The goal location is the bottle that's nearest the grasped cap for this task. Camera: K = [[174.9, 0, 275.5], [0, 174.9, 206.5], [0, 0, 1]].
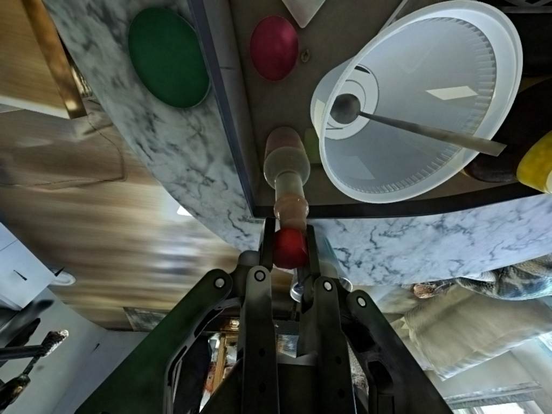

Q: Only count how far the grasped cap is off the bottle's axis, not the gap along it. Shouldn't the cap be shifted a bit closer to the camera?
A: Yes
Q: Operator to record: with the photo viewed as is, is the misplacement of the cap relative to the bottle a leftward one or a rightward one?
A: Leftward
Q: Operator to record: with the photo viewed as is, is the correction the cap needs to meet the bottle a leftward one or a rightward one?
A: Rightward
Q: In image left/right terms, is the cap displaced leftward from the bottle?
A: Yes
